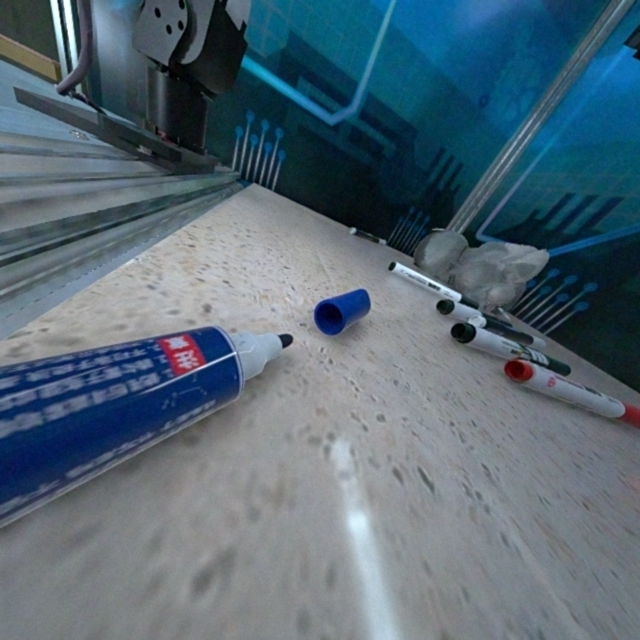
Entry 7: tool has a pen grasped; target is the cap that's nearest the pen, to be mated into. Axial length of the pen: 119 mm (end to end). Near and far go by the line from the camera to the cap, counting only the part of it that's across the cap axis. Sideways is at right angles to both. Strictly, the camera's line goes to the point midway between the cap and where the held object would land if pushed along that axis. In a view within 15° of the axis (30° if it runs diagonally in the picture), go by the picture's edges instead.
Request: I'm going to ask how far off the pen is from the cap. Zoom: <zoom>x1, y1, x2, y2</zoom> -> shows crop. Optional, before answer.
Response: <zoom>200, 260, 380, 440</zoom>
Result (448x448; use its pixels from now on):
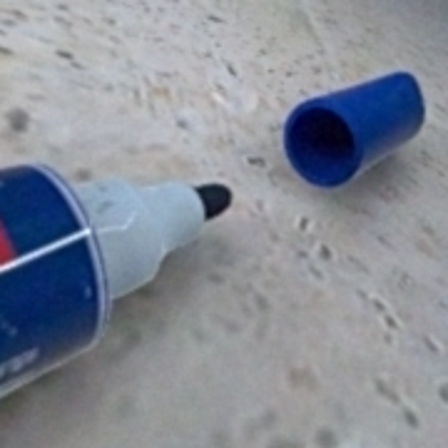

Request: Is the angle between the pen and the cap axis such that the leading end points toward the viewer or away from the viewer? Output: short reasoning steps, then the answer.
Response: Leading end at (229, 193)
20 mm back along its center line: (90, 243)
If it were straight, that would be at (101, 255)
The difference has a component of 5.8 px away from the viewer
At about 5.55 px/mm, that's 5.8 / 5.55 = 1.0 mm
Its rear end leans asin(1.0 / 20) = 3° that way, so its leading end points toward the viewer
Answer: Toward

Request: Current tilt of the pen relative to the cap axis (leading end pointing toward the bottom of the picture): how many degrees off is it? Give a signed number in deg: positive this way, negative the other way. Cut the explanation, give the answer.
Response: 5

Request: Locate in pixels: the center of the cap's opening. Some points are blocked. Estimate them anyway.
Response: (320, 144)

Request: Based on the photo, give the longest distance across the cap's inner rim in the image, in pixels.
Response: 74

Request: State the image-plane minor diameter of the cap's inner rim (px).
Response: 63

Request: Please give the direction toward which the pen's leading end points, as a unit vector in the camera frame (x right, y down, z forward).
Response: [0.59, -0.18, 0.78]

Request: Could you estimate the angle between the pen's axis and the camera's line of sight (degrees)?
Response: 48

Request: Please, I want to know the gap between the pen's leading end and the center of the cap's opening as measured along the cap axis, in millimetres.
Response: 22.7

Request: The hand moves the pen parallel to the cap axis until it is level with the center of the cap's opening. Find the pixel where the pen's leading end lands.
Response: (314, 152)
